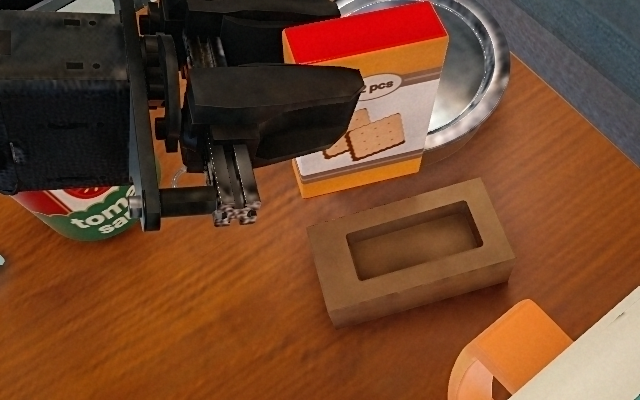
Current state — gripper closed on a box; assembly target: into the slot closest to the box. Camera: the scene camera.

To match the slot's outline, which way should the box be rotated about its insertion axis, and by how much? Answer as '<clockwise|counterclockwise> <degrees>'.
clockwise 1.6
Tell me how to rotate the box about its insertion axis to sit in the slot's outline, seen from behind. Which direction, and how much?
Clockwise, 1.6 degrees
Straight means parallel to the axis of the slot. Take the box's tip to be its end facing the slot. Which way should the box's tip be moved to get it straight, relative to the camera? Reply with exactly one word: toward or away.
away
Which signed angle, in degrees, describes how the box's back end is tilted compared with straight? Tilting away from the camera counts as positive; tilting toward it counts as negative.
+4.7°
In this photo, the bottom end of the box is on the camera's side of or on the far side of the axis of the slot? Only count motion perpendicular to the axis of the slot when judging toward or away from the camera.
Far side
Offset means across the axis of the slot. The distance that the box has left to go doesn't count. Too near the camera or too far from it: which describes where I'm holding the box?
Too far from it.
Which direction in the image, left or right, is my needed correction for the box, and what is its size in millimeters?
Right, 20.1 mm
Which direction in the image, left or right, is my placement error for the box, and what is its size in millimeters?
Left, 20.1 mm
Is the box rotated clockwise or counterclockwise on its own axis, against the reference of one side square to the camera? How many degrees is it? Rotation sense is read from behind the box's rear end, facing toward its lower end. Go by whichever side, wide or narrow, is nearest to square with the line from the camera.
Counterclockwise, 20.5 deg
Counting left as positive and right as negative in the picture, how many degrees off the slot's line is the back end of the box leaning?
-7.8°
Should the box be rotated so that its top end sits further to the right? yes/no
no
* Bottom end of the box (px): (355, 169)
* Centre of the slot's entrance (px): (413, 239)
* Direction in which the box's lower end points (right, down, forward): [0.01, 0.52, 0.85]
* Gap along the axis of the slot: 1.70 cm
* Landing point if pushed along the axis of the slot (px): (358, 189)
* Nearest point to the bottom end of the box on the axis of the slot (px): (413, 222)
